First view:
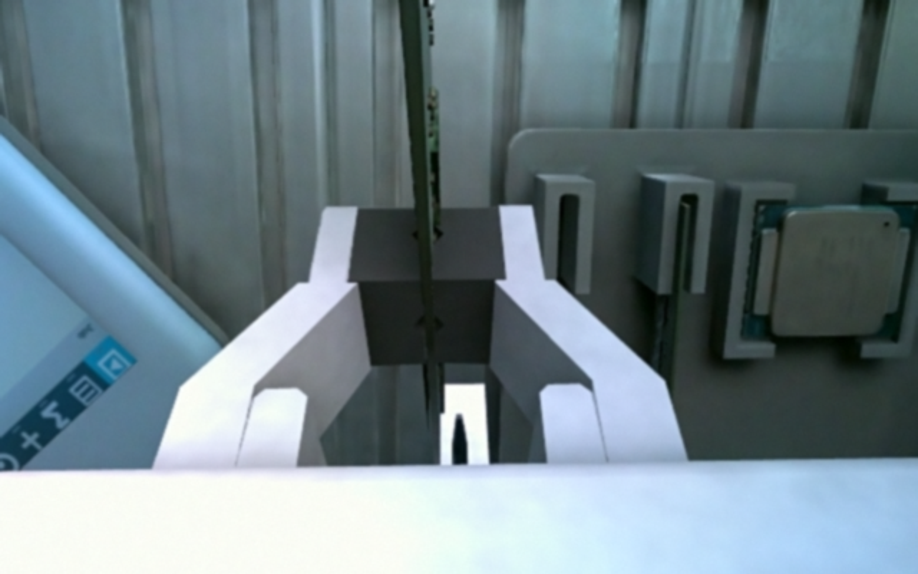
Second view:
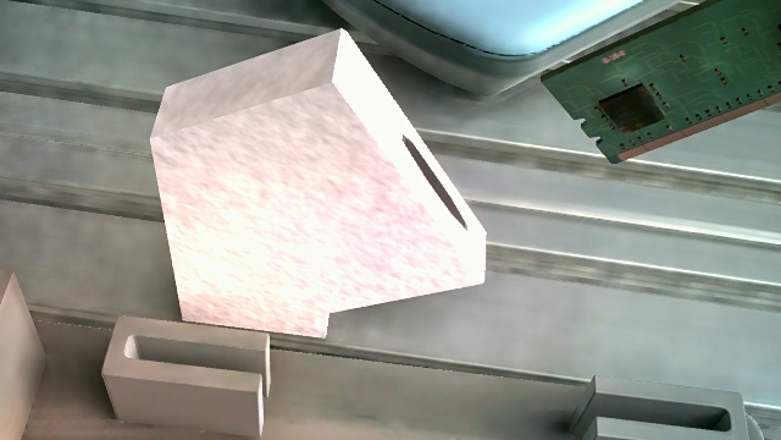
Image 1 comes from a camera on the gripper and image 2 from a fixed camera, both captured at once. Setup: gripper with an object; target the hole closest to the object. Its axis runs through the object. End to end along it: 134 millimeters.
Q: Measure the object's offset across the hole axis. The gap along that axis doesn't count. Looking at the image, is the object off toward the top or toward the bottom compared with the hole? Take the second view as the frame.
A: It's off toward the top of the image.
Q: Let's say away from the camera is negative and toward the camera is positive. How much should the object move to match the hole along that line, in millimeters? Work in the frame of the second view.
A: +3 mm
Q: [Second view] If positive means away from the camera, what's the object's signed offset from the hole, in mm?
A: +3 mm
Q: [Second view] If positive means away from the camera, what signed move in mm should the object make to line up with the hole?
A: -3 mm
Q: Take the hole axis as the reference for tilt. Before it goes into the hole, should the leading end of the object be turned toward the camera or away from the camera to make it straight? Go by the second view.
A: toward
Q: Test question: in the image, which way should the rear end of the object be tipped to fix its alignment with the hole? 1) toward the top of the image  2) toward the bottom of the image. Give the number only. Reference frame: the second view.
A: 2
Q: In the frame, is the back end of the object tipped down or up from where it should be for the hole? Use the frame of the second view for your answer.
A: up
